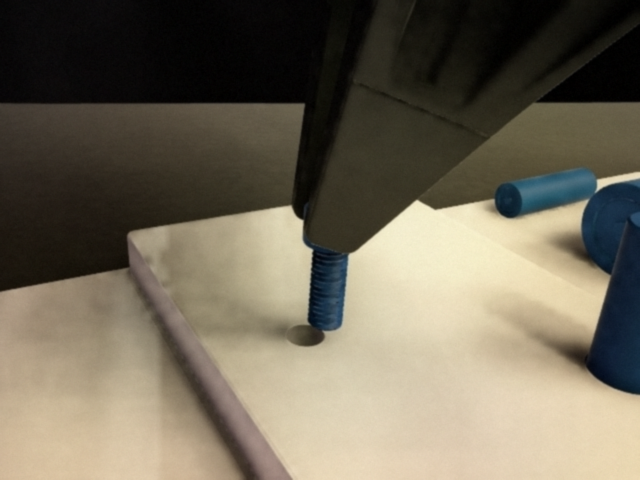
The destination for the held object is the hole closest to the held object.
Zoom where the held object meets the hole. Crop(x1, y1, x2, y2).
crop(240, 210, 420, 390)
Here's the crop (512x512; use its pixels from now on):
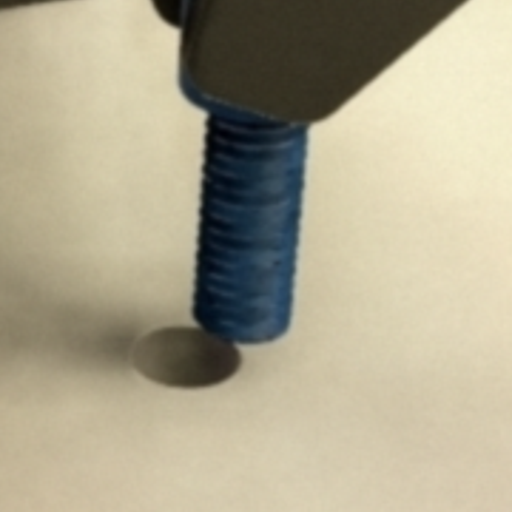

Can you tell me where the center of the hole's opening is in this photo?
(185, 355)

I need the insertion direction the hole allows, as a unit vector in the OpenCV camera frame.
[-0.05, 0.91, 0.42]

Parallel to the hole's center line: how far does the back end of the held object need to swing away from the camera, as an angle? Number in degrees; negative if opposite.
-1.2

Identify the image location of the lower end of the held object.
(241, 319)

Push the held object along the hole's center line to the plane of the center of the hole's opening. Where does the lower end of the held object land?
(238, 367)

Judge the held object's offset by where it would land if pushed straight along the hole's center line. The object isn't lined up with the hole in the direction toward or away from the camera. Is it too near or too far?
Too near

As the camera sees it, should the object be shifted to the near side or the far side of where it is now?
the far side

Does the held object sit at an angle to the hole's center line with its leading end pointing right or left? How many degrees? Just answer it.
left, 0.8°

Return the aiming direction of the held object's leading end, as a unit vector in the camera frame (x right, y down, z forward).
[-0.07, 0.91, 0.40]

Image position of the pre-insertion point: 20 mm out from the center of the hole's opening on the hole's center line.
(196, 139)

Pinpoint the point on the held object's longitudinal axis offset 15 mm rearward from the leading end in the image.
(254, 153)
